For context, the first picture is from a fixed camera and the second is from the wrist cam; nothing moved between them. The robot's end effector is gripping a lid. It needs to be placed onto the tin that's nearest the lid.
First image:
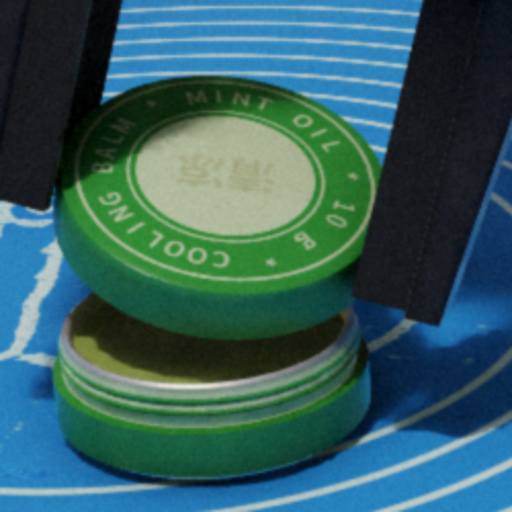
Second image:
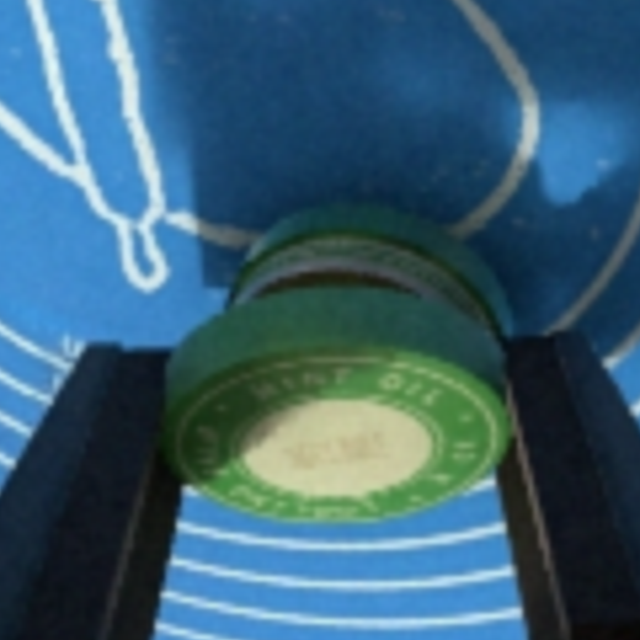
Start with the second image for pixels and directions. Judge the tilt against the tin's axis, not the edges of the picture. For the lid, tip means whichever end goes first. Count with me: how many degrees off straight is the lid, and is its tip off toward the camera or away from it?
13 degrees, toward the camera.
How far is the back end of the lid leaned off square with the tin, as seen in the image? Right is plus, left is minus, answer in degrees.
17°
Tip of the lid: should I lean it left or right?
Right.
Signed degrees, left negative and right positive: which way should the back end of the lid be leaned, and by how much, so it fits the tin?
-17°
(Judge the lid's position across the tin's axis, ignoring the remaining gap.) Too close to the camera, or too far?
Too close.
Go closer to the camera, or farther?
Farther.
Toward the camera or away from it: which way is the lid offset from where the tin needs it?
Toward
